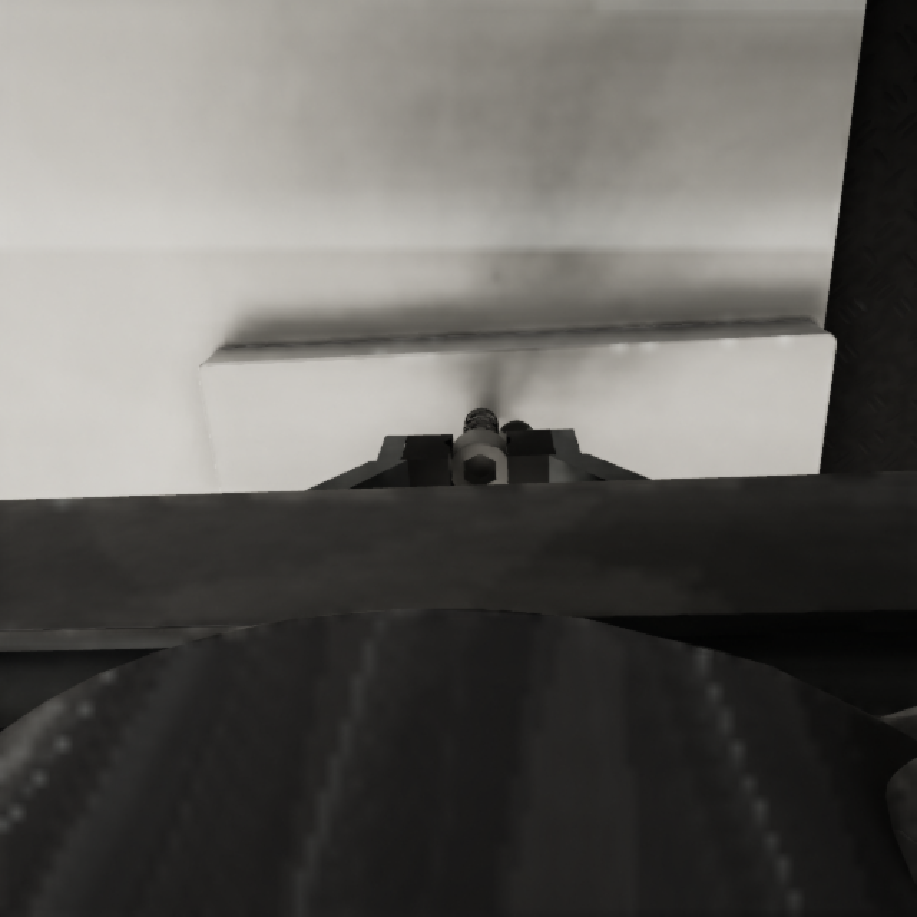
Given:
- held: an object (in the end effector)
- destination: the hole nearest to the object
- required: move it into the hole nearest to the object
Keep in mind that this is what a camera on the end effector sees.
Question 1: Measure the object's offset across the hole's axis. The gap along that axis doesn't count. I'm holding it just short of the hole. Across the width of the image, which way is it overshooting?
To the left.

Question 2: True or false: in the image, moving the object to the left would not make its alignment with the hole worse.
False

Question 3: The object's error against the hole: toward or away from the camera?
Toward

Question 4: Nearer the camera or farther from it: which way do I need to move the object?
Farther from it.
